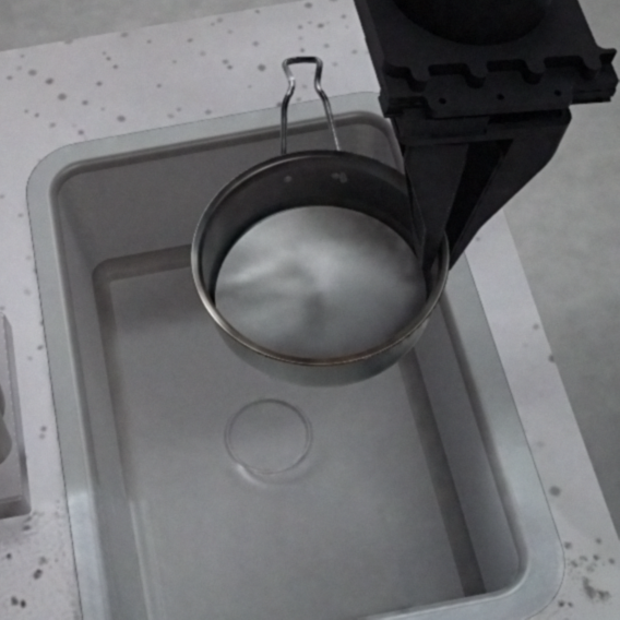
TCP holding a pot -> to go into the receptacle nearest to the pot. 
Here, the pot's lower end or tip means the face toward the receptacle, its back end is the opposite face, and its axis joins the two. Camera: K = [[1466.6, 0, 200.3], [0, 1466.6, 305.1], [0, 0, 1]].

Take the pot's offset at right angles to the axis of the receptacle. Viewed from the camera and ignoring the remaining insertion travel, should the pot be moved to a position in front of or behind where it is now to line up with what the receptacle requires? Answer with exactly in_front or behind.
behind
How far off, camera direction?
1.0 mm too close to the camera.
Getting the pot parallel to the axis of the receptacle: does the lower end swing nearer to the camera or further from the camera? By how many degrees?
nearer, 1.6°
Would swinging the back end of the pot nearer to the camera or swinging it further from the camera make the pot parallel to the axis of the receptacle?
further
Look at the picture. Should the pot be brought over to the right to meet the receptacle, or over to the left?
left
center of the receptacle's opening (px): (267, 356)
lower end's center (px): (320, 292)
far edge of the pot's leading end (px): (316, 202)
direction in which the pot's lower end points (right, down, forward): [0.08, 0.52, 0.85]
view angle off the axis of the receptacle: 30.9°
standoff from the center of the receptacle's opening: 49.0 mm
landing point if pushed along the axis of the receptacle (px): (320, 356)
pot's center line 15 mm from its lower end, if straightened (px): (320, 271)
